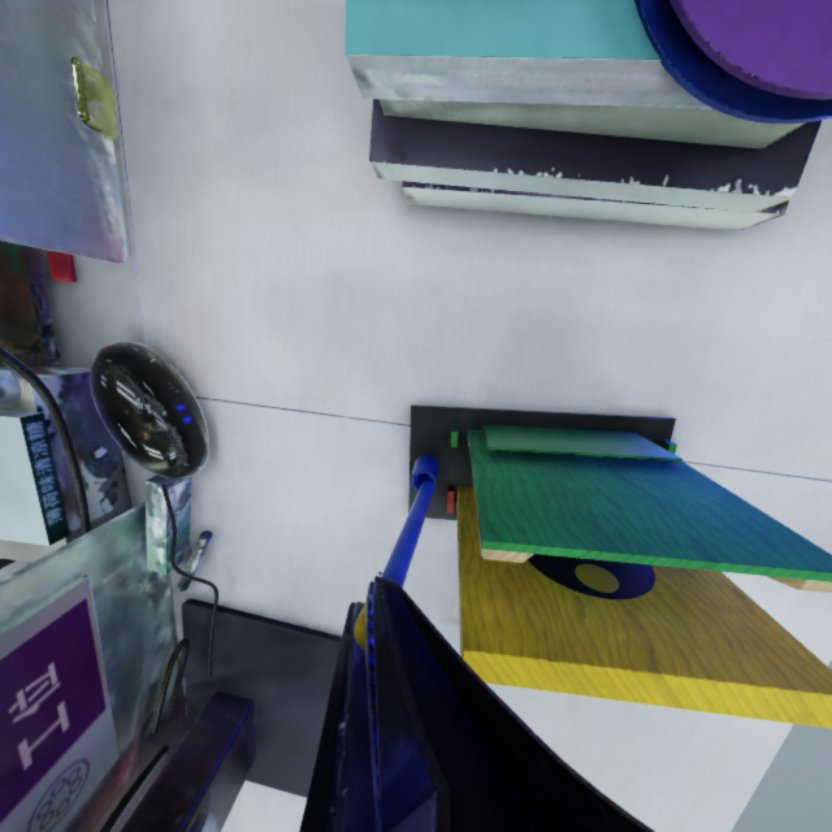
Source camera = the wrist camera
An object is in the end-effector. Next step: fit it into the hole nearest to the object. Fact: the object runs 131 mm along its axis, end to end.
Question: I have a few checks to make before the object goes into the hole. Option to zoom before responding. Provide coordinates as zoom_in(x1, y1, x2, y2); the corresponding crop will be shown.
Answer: zoom_in(370, 420, 500, 550)
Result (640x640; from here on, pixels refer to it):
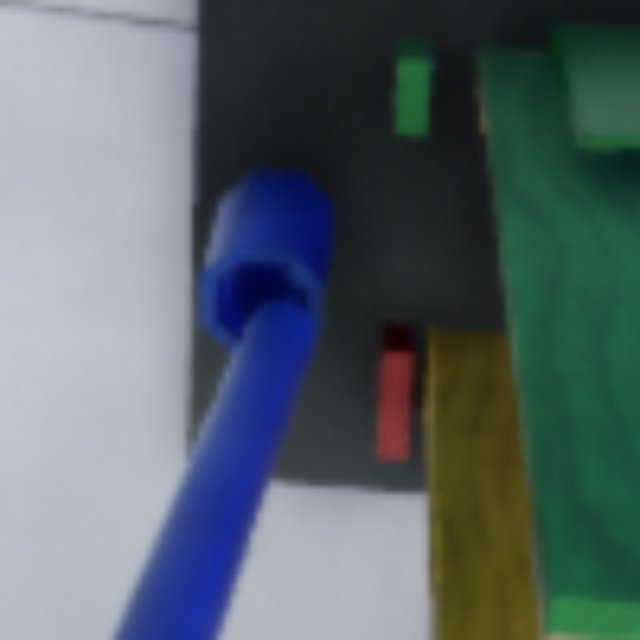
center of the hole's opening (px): (261, 304)
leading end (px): (285, 322)
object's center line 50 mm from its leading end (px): (221, 488)
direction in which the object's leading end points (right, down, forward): [0.18, -0.16, 0.97]
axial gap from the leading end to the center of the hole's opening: 4 mm
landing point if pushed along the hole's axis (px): (287, 311)
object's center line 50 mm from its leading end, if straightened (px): (252, 526)

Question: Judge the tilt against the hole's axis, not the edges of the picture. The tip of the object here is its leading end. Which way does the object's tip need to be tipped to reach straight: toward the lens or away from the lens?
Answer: Toward the lens, by 4.3°.

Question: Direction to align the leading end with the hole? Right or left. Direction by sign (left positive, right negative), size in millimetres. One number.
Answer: 4

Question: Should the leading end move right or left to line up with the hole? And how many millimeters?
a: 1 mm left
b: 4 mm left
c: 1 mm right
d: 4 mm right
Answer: b

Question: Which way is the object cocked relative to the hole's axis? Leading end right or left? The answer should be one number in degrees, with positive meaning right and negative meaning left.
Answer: 4.7

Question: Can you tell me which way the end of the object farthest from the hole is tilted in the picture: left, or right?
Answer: Left
